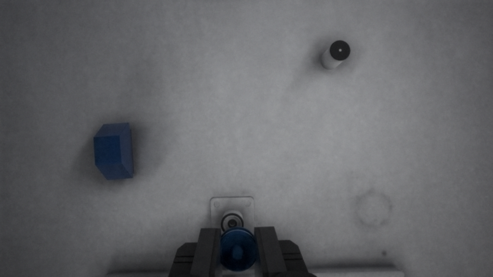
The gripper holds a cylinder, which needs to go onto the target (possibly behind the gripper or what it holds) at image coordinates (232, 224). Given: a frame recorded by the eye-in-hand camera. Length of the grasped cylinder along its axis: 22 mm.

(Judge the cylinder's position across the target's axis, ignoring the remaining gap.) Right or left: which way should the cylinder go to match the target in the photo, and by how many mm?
Left, 1.8 mm

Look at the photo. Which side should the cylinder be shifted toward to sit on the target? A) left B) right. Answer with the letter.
A

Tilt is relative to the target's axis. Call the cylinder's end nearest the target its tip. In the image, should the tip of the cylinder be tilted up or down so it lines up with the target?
up

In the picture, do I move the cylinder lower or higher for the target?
Move it higher in the picture.
